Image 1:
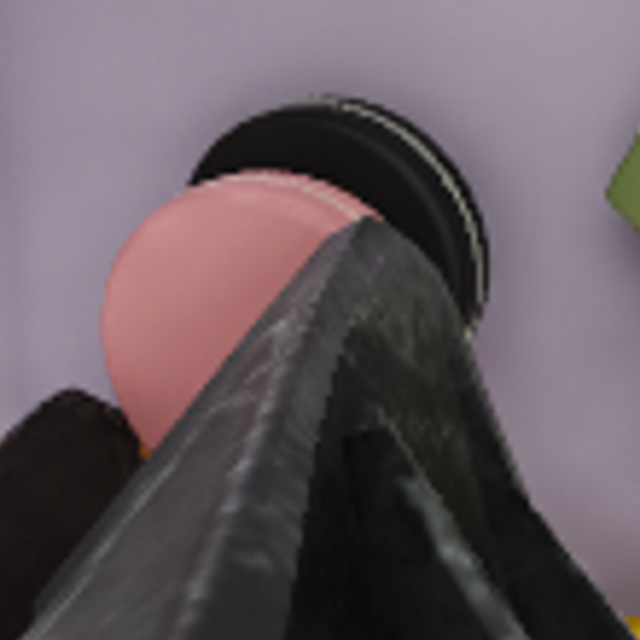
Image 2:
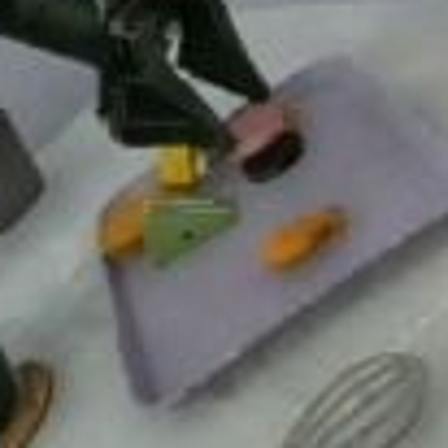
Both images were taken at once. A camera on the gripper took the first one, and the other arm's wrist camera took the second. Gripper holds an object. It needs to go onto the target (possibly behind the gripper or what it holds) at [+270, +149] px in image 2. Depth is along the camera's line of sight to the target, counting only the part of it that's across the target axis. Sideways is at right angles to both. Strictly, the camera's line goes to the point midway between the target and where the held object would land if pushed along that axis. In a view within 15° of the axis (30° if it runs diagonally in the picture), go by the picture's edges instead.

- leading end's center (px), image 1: (282, 338)
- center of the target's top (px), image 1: (305, 278)
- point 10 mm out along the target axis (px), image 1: (268, 304)
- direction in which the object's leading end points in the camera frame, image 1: [0.48, -0.39, 0.78]
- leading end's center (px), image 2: (254, 136)
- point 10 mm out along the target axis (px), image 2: (264, 138)
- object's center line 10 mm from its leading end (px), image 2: (248, 126)
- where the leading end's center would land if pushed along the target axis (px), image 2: (263, 152)
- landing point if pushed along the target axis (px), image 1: (334, 298)
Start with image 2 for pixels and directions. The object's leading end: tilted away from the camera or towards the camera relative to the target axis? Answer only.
away
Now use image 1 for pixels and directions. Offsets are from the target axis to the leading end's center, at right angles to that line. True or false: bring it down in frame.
False
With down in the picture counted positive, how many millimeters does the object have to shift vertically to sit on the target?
-5 mm
